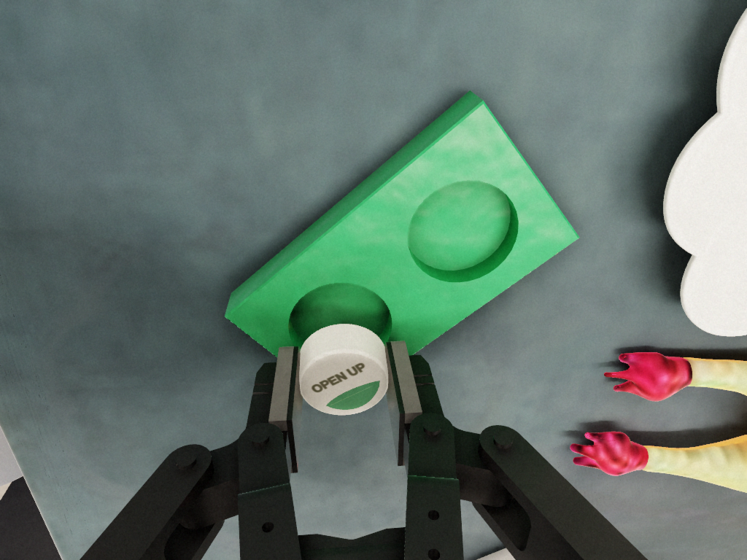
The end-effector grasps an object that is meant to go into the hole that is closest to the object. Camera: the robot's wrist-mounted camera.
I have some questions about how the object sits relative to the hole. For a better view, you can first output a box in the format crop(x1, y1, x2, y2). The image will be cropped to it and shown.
crop(200, 270, 420, 490)
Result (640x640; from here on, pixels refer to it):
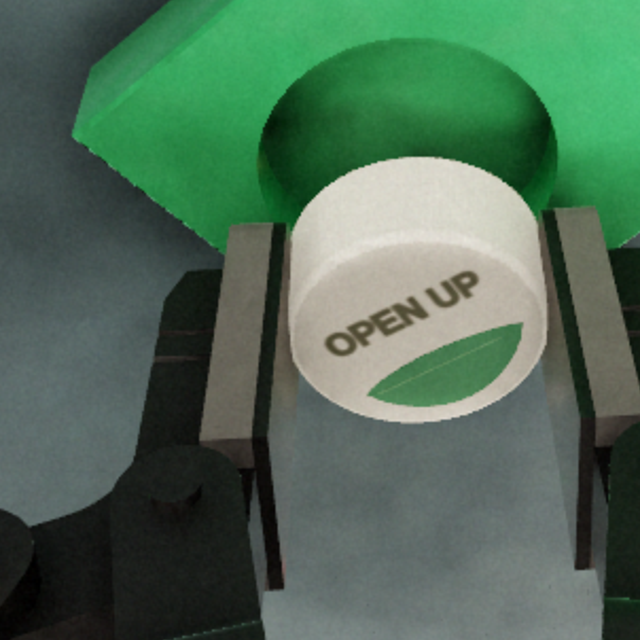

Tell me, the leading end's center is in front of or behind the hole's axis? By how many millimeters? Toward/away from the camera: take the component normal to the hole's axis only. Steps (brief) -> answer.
Leading end at (415, 255), hole at (409, 166)
Gap along the axis ≈ 3.1 mm
Pushed straight in, it lands at (415, 239)
Its miss has a component of 72.8 px away from the viewer
Scale that way ≈ 6.44 px/mm
Offset = 72.8 / 6.44 = 11.3 mm
=> Behind, 11.3 mm
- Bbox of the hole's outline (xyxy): [257, 37, 557, 283]
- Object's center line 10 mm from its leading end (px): (418, 312)
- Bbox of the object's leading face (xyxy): [288, 155, 540, 345]
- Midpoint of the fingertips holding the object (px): (418, 308)
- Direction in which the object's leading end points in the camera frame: [-0.08, -0.55, 0.83]
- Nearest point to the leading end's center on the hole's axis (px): (409, 182)
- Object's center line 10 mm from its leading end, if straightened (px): (418, 308)
